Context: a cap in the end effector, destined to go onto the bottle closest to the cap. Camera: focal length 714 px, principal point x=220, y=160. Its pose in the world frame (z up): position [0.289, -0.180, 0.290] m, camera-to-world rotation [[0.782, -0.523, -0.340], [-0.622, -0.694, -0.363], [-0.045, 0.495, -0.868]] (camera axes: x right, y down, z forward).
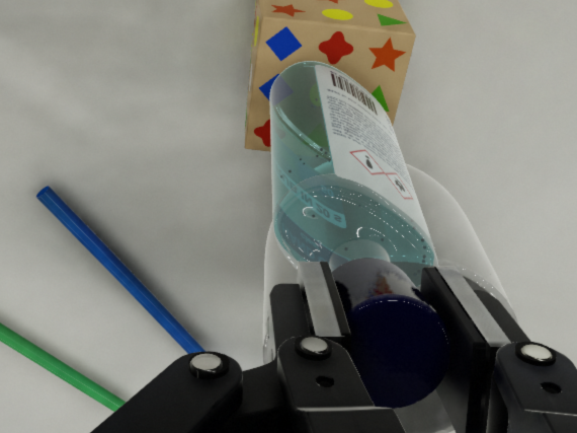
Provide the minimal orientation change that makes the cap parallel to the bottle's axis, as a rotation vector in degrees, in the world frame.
[15, -14, 0]
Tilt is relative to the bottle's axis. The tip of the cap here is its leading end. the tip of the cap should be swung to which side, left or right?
right
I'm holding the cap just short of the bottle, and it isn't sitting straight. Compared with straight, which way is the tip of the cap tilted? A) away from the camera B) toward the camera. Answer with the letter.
A
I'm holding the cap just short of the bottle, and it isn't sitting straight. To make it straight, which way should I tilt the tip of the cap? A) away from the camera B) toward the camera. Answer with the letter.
B
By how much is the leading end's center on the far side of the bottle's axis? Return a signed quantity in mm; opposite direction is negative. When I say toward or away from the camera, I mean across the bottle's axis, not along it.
-0.2
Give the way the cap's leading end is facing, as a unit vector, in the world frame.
[-0.24, -0.25, -0.94]
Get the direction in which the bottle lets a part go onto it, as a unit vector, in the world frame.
[0.00, 0.00, -1.00]
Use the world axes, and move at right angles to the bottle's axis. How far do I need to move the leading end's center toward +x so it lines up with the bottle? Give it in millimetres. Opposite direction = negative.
0.3
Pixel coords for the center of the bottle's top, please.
x=359, y=263
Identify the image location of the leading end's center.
x=366, y=305
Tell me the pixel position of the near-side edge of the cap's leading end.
x=355, y=258
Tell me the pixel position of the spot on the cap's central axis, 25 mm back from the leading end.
x=390, y=351
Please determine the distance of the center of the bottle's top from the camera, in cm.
18.9 cm
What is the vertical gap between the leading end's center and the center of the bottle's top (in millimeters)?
16.1 mm
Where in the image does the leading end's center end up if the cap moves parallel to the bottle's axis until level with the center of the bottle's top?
x=358, y=263
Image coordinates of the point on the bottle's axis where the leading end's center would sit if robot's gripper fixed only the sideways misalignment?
x=368, y=306
